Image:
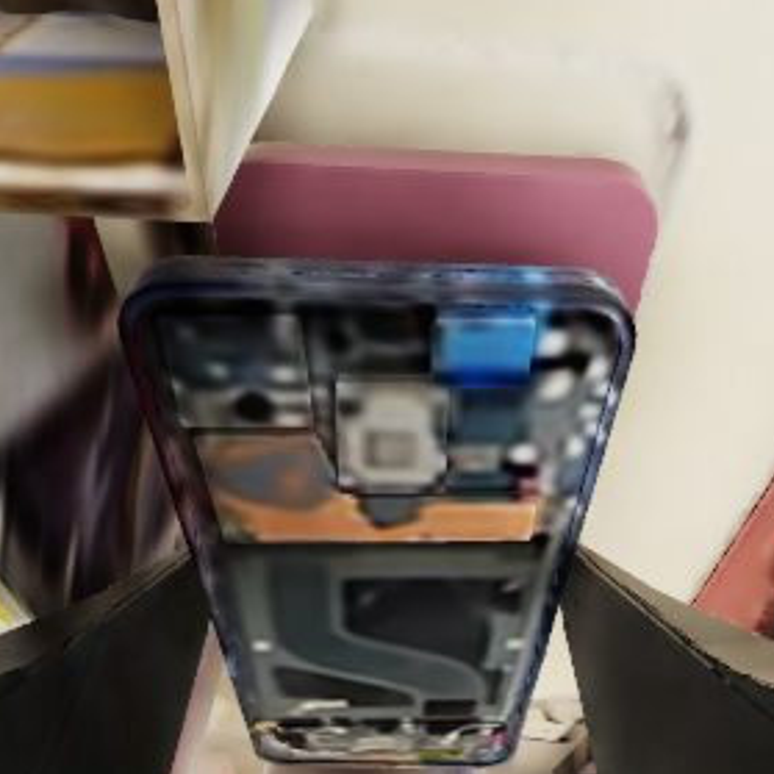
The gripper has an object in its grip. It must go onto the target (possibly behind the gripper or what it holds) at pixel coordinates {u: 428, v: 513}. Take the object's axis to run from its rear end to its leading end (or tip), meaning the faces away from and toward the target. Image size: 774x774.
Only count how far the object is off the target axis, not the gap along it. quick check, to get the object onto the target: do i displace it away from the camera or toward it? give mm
toward the camera, 7.8 mm

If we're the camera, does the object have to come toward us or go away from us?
toward us

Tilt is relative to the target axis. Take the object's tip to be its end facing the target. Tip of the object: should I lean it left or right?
Right.

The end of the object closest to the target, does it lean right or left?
It leans left.

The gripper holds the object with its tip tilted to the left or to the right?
The tip is tilted to the left.

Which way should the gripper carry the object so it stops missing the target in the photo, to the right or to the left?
It should carry it to the right.

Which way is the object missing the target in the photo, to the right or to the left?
It's missing it to the left.

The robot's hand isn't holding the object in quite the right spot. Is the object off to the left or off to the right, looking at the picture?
It's off to the left.

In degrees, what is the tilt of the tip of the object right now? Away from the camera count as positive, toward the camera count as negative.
+3°

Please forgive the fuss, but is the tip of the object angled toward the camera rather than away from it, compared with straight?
No
